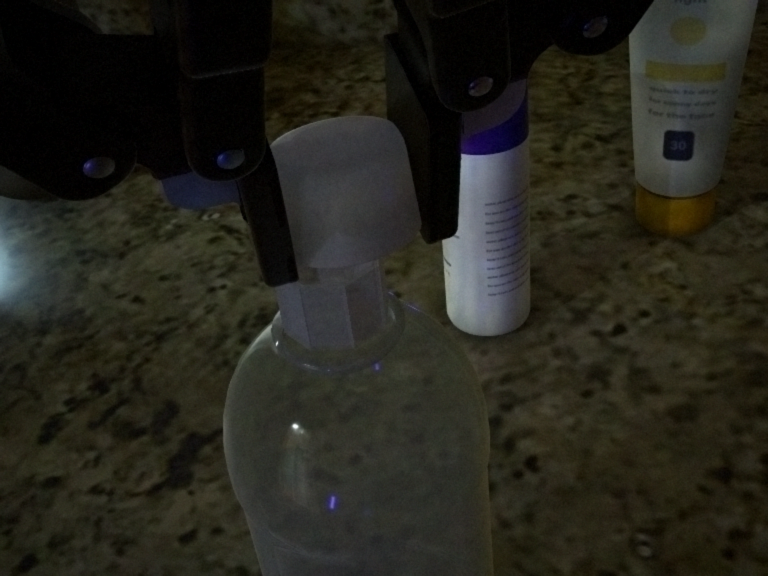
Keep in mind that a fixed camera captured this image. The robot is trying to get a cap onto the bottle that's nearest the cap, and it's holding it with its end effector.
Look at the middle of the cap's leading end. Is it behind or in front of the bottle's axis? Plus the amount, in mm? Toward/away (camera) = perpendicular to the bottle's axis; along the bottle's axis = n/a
1.9 mm in front
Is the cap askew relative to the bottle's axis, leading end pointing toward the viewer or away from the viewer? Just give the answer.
toward
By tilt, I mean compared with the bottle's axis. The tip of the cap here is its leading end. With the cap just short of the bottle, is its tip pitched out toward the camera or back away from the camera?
Out toward the camera
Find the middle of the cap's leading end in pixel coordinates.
x=350, y=232
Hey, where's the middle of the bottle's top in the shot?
x=326, y=255
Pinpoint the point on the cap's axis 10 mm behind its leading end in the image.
x=340, y=185
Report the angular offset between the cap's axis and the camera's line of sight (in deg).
64
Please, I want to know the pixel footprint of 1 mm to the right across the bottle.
5.1
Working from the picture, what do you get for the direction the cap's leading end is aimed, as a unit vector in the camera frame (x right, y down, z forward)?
[0.17, 0.86, 0.49]
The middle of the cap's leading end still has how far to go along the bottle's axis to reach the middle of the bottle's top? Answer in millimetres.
5.6 mm
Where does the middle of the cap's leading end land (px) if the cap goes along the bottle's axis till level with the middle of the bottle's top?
x=354, y=256
